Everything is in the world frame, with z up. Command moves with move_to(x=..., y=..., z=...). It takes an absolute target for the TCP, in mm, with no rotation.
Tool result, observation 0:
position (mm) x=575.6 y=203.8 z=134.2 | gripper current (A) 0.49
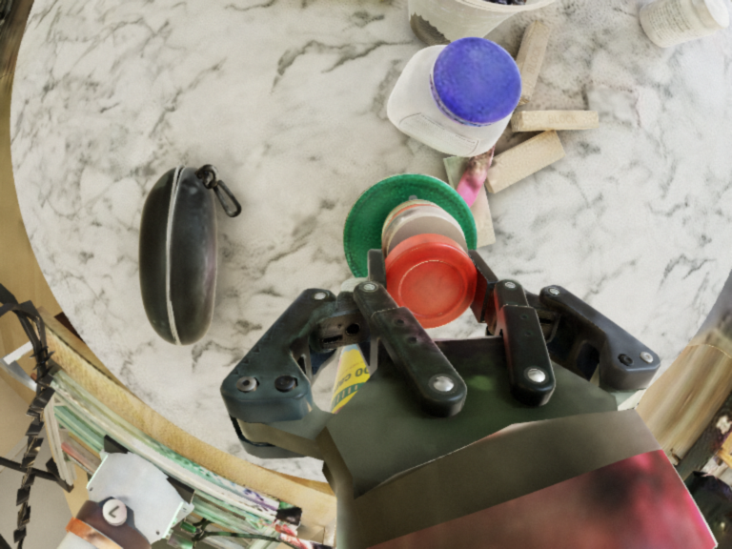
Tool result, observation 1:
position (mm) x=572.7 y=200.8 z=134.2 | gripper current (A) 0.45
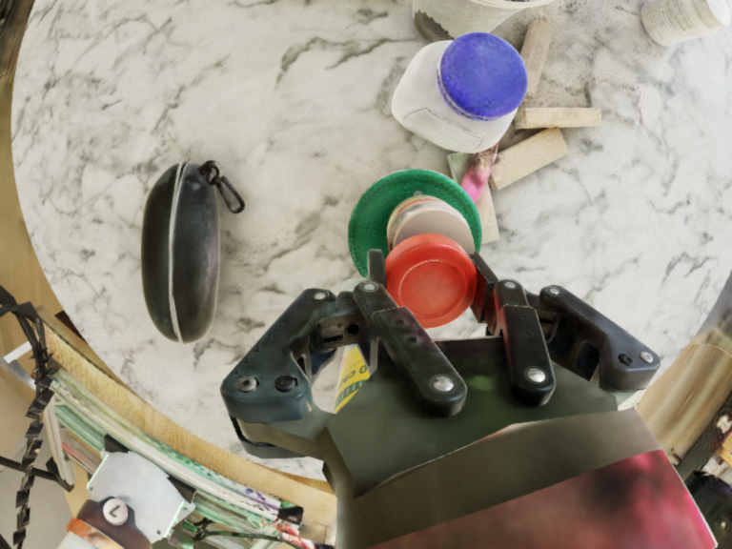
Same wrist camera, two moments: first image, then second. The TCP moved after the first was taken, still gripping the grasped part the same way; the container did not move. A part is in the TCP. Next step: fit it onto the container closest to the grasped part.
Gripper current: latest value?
0.45 A

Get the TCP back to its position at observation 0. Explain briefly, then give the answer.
Now at x=572.7 y=200.8 z=134.2
Move by x=2.9 y=3.0 z=0.0
x: 572.7 + 2.9 = 575.6
y: 200.8 + 3.0 = 203.8
z: 134.2 + 0.0 = 134.2
So: move_to(x=575.6, y=203.8, z=134.2)
